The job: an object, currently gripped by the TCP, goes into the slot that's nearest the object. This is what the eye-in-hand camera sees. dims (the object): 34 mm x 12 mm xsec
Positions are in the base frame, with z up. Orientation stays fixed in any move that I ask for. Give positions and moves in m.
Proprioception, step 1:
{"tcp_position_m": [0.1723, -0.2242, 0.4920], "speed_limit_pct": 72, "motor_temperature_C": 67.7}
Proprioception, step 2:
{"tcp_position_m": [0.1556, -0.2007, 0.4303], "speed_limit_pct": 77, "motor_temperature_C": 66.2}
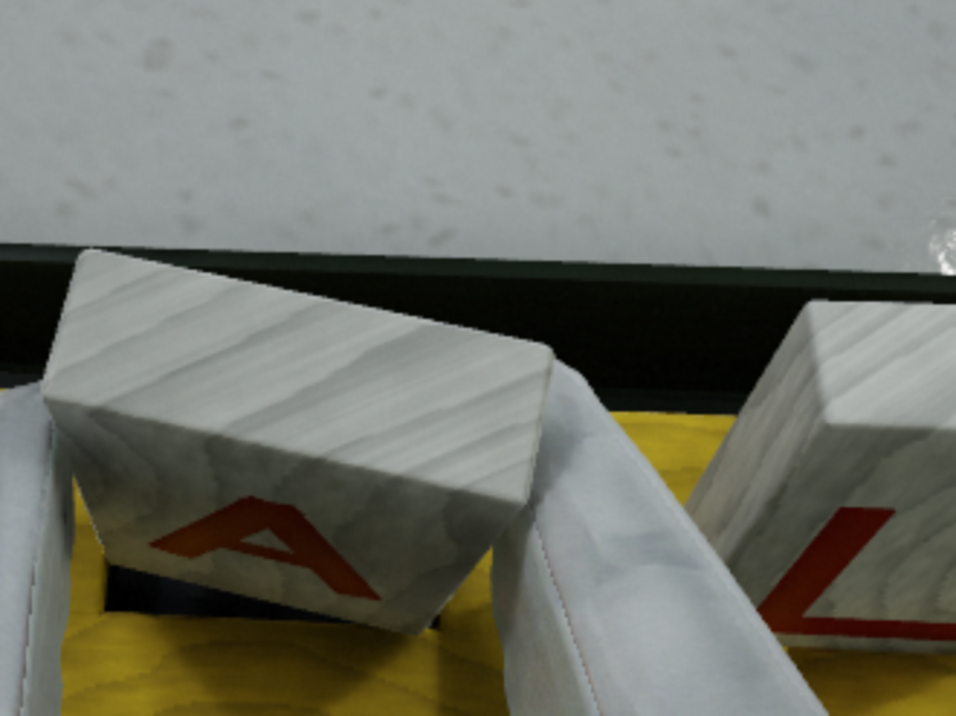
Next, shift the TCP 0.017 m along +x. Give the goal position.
[0.1726, -0.2007, 0.4303]
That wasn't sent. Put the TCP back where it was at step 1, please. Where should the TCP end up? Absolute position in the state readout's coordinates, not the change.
[0.1723, -0.2242, 0.4920]
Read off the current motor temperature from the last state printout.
66.2 C
